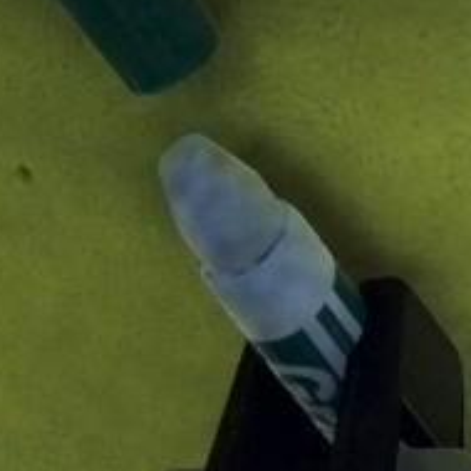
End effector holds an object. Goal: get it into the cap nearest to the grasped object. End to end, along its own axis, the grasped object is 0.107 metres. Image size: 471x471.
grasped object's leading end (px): (180, 153)
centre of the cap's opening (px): (178, 65)
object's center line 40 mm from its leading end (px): (324, 342)
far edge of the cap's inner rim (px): (169, 55)
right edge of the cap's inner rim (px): (217, 37)
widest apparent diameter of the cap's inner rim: 96 px
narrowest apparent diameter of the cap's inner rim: 27 px
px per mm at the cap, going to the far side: 1.8
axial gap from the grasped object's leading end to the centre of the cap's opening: 8.5 mm

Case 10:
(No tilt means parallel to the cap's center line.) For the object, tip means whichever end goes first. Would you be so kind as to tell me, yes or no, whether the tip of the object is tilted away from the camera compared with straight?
No

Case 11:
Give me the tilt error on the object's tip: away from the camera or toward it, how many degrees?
Toward the camera, 3°

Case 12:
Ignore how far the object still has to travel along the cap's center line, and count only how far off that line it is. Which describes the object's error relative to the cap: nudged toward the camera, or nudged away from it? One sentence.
It's nudged toward the camera.

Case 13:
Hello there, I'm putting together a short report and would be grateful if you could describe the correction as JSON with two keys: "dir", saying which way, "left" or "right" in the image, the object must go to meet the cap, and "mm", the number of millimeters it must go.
{"dir": "right", "mm": 7.1}

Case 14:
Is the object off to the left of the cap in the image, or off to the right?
It's off to the left.

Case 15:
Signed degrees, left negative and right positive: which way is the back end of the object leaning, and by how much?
+2°

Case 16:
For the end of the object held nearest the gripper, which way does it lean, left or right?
right
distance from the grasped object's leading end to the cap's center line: 10.7 mm
